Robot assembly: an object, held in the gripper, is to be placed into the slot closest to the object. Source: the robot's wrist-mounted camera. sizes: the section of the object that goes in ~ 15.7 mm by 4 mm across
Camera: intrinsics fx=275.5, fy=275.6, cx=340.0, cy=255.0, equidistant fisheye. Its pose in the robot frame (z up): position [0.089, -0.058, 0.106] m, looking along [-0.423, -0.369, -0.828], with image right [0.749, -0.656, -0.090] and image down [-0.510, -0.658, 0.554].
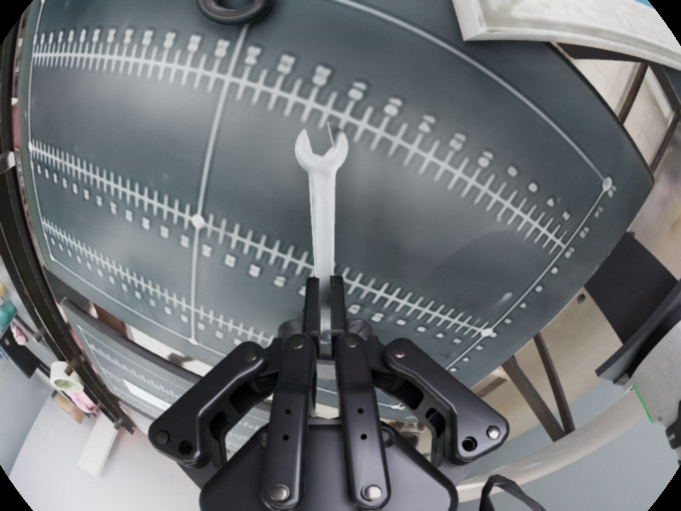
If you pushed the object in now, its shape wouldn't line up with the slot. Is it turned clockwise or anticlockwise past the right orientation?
It's turned anticlockwise past it.
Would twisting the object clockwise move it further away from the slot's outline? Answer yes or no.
No
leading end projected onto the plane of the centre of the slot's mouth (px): [327, 360]
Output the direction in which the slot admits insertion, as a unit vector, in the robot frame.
[-0.66, -0.75, 0.00]
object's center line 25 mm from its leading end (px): [325, 315]
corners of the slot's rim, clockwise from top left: [317, 353], [341, 355], [341, 361], [316, 359]
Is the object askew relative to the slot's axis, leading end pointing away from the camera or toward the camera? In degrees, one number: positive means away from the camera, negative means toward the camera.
1
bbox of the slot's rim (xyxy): [316, 353, 341, 361]
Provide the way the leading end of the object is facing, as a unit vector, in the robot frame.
[-0.67, -0.74, -0.02]
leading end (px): [326, 341]
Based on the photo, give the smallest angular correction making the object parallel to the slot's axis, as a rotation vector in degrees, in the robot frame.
[-1, 1, 1]
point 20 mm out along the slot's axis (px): [328, 340]
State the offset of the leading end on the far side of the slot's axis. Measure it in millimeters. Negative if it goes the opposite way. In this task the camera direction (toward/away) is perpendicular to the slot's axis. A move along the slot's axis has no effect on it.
-2.3
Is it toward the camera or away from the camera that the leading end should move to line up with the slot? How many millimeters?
away, 2.3 mm
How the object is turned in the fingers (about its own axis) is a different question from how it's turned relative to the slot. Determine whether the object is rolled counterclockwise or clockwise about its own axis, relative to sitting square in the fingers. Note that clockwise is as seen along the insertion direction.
counterclockwise
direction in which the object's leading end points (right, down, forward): [-0.01, 0.82, 0.57]
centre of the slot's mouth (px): [329, 357]
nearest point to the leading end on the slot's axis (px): [328, 338]
